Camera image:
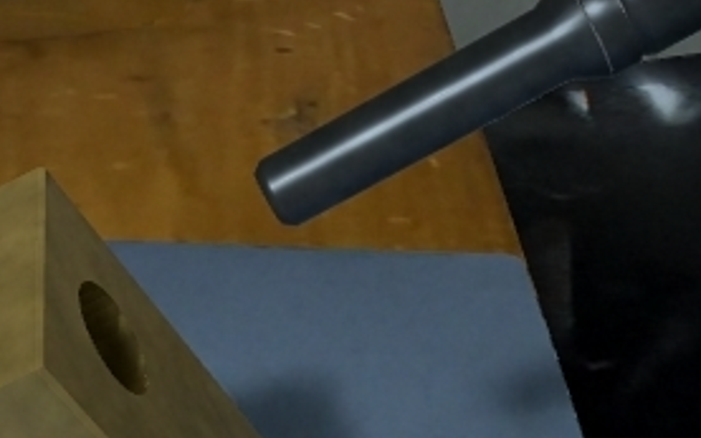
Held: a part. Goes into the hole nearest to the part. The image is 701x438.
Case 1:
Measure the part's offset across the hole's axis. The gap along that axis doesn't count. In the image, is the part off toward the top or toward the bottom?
Top
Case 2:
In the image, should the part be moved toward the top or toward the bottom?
Bottom
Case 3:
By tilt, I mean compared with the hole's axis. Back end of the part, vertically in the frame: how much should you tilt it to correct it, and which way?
2°, down
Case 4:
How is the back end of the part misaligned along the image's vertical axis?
Tilted up
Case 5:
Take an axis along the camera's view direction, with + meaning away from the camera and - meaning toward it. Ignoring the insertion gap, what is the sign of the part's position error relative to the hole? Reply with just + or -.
+
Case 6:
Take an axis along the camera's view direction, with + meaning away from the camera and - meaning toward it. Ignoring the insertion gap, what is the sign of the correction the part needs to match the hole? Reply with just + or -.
-
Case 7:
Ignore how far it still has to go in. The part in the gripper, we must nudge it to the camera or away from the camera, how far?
To the camera, 1.9 mm.
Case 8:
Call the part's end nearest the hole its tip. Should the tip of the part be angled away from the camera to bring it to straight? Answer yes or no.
yes
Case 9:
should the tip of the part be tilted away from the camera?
yes
